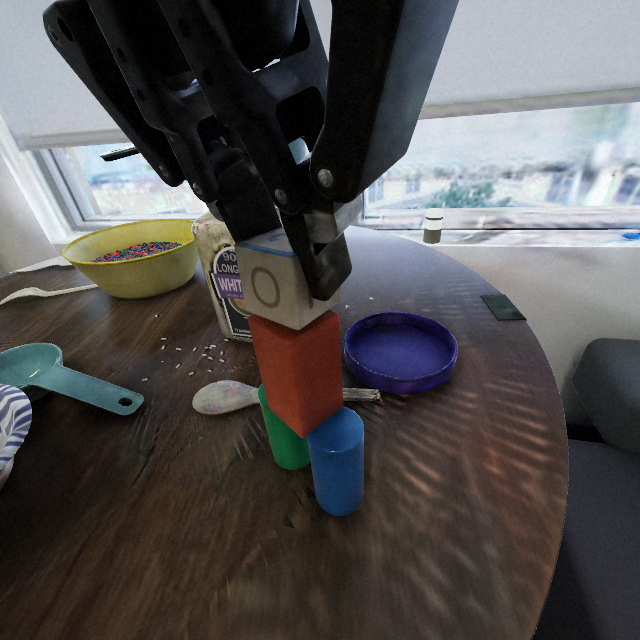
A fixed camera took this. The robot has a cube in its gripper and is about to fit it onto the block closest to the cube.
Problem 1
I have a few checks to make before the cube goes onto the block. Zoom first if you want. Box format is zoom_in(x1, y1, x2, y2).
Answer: zoom_in(190, 210, 360, 380)
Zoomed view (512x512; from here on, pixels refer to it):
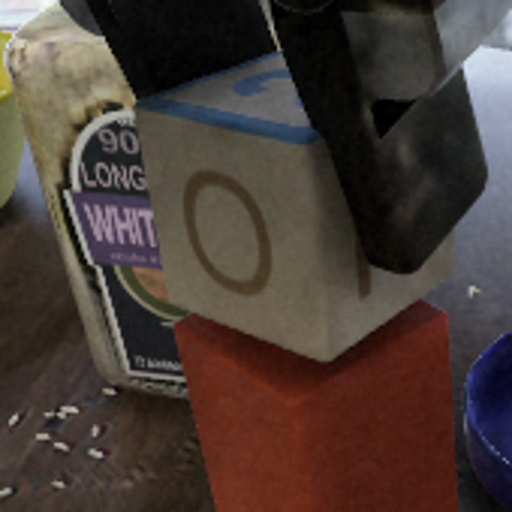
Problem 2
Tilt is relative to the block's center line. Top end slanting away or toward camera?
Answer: away
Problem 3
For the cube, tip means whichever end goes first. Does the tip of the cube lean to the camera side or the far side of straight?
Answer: It leans to the camera side, by 3°.
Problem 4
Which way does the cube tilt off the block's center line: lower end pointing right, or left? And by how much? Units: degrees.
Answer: 2° left
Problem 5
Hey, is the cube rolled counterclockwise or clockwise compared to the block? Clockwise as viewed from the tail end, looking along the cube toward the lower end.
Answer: Counterclockwise
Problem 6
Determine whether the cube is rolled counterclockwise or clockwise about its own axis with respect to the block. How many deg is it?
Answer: 11° counterclockwise
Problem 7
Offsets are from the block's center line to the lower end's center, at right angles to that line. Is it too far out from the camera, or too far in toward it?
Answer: Too far out from the camera, 2.6 mm.
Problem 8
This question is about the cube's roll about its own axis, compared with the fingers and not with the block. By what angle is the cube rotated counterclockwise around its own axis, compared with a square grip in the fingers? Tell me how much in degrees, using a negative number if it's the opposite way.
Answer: 3
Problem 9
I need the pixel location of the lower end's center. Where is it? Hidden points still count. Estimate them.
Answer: (314, 290)
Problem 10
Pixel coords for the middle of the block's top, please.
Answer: (308, 315)
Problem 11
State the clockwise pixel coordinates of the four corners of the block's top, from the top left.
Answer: (167, 320), (323, 246), (452, 309), (289, 403)
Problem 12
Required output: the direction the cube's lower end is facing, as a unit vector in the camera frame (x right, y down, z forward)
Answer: [0.05, 0.86, 0.51]
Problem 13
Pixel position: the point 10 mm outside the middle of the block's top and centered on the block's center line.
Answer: (299, 255)
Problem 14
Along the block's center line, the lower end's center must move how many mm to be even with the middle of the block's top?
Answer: 2.4 mm
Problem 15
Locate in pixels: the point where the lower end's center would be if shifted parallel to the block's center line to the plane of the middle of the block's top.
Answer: (316, 305)
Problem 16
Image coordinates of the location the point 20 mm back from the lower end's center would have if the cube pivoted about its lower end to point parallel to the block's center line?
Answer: (297, 164)
